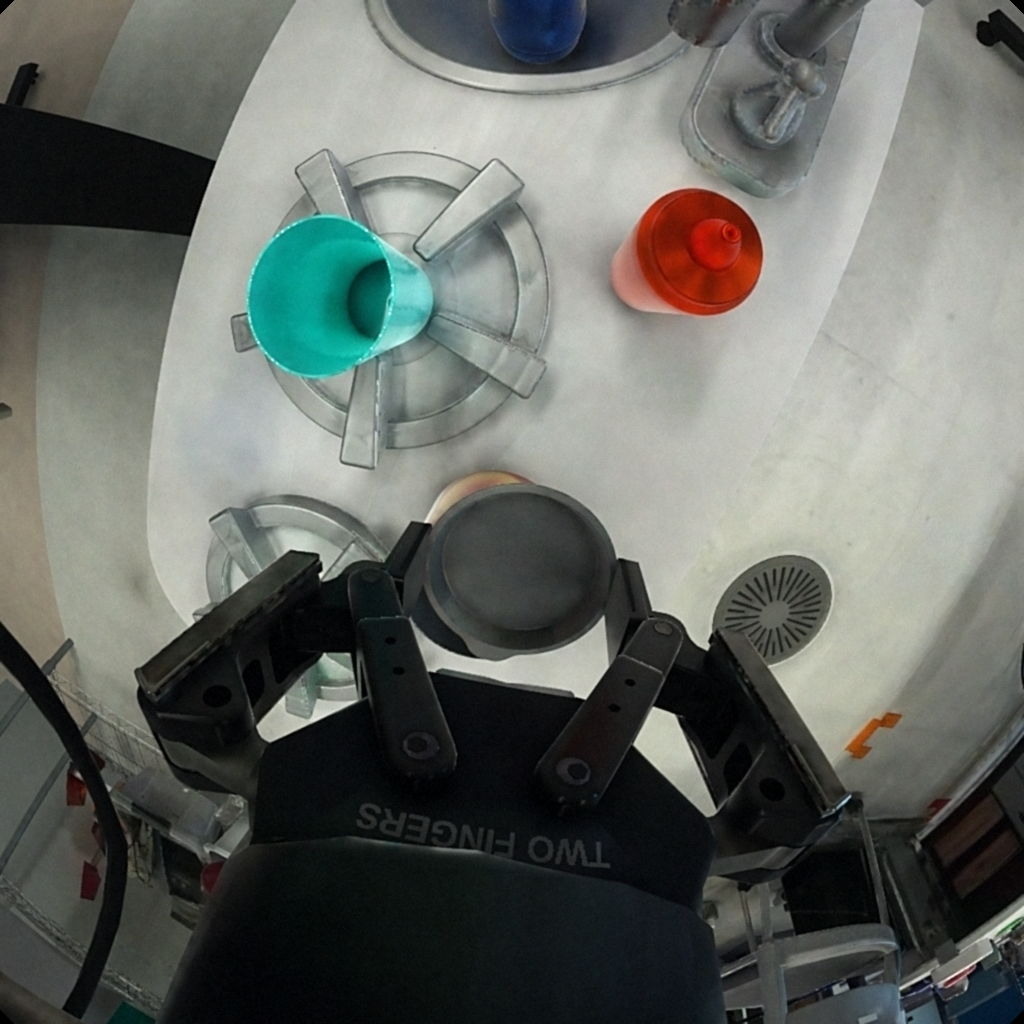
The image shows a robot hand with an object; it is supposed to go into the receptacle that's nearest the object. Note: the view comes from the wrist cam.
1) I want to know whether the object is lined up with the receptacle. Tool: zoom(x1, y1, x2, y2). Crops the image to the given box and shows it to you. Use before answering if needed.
zoom(230, 350, 720, 840)
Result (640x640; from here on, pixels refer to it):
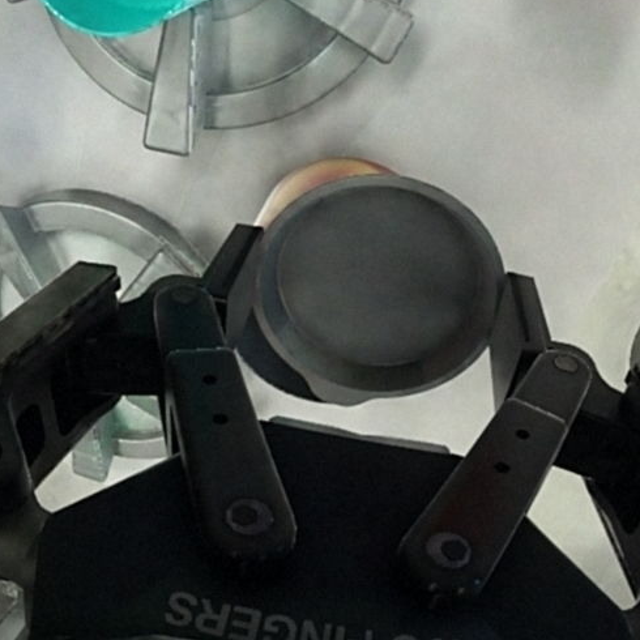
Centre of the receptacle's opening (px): (325, 320)
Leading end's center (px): (378, 280)
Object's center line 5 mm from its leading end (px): (377, 289)
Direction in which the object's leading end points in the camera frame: [0.06, -0.38, 0.92]
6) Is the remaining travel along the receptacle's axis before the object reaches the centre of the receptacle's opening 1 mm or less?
No
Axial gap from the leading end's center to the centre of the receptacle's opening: 5.7 mm
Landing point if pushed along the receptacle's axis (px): (380, 271)
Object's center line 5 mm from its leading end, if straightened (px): (377, 289)
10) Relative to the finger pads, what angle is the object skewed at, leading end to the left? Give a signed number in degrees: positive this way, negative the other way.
1
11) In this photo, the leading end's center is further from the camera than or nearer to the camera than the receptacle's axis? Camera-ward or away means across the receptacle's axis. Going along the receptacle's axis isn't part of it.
Nearer
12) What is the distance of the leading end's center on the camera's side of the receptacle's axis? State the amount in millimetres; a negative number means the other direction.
19.5
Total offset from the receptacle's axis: 23.0 mm
